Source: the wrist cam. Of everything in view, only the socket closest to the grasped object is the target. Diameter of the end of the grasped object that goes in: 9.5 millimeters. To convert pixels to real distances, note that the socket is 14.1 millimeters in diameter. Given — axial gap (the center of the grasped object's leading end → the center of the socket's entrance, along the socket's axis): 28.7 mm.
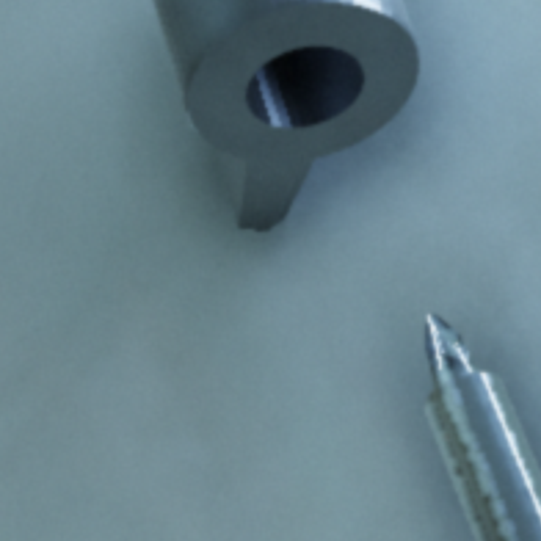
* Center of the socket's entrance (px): (305, 88)
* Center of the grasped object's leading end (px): (431, 316)
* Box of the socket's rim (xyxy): [246, 46, 364, 128]
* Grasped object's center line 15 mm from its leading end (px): (473, 422)
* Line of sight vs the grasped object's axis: 56.5°
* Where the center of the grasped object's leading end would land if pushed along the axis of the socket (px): (362, 109)

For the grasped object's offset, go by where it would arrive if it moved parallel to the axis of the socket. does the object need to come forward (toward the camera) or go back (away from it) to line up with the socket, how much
forward, 7.0 mm

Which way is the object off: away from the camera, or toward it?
away

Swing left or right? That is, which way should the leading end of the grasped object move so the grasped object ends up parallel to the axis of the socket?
Right

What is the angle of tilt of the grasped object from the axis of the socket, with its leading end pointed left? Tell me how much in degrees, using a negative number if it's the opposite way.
2.6

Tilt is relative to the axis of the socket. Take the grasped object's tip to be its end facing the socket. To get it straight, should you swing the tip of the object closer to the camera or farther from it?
closer

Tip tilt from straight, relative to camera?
6.6° away from the camera.
